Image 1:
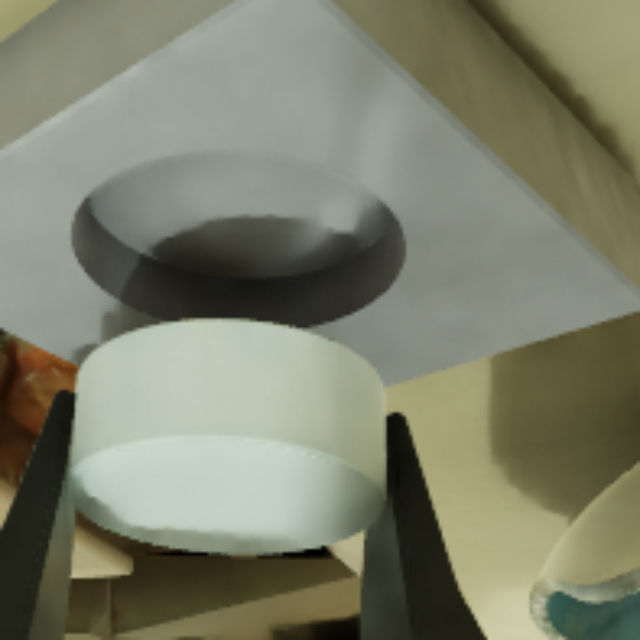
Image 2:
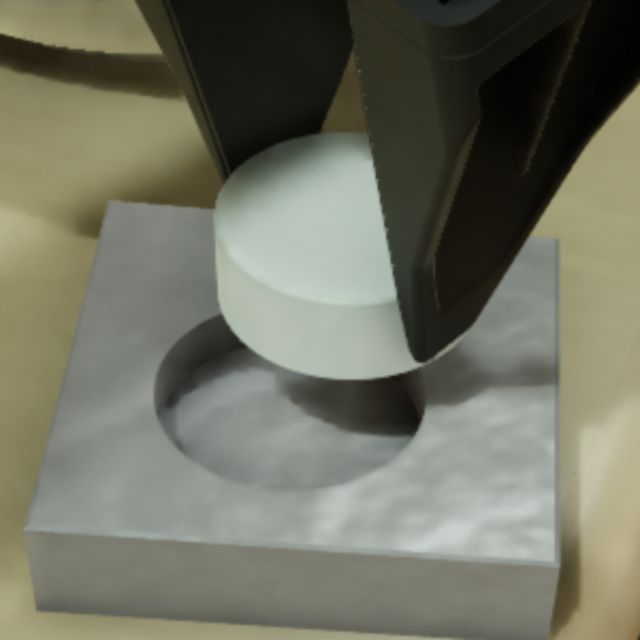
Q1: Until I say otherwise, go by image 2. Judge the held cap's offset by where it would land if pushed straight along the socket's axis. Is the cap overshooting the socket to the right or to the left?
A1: right
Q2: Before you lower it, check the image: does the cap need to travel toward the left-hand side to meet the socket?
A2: Yes
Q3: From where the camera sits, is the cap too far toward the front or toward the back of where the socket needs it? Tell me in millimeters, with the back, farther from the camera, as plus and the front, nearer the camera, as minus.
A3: +9.1 mm
